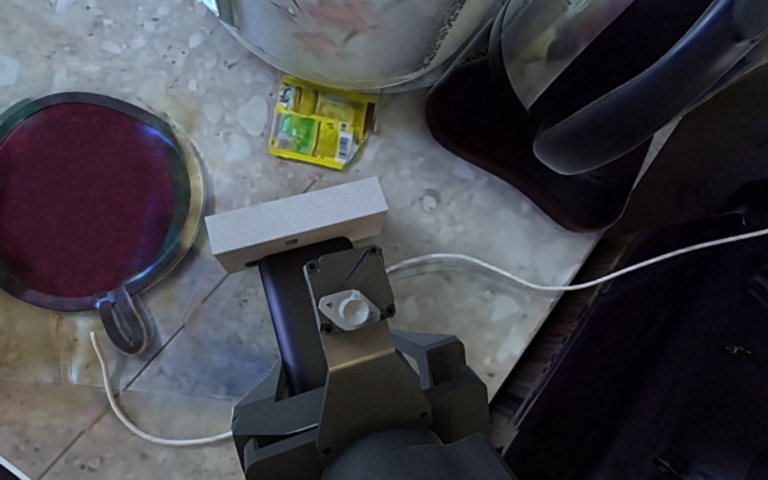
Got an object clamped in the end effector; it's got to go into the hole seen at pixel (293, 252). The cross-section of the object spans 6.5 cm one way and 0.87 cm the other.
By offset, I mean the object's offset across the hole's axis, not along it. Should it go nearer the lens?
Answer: No
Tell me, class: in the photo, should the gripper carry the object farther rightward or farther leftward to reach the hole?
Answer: It should carry it farther leftward.
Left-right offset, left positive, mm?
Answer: -7.7 mm
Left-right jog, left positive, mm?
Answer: 7.7 mm
